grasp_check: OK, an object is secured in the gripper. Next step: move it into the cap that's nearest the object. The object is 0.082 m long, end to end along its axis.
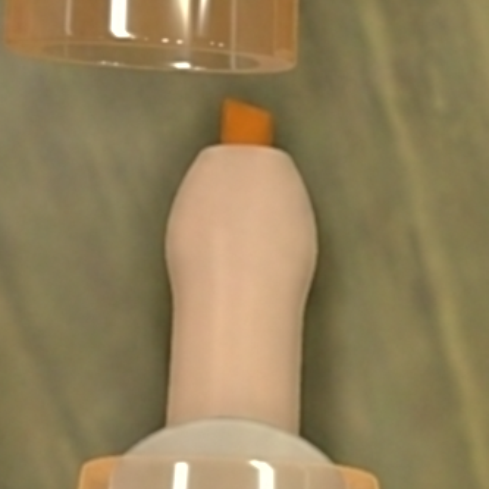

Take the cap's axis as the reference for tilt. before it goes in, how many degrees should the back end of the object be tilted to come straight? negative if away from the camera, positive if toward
-16.4°
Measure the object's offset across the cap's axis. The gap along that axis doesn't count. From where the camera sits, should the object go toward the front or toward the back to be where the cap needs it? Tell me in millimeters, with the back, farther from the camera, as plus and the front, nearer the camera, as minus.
-1.4 mm
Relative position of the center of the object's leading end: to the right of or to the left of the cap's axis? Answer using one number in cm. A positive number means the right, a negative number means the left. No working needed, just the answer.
0.86
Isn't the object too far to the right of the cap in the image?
Yes
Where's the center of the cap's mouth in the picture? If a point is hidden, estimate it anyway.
(150, 56)
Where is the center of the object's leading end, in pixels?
(247, 101)
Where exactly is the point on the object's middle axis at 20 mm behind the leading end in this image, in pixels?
(237, 321)
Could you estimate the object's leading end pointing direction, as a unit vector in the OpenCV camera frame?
[0.03, -0.99, 0.14]
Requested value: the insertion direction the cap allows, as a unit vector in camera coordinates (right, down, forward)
[0.05, -0.99, -0.14]
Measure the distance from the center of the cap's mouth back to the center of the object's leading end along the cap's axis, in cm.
0.30
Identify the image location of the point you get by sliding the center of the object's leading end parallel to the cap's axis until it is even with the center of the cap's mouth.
(249, 66)
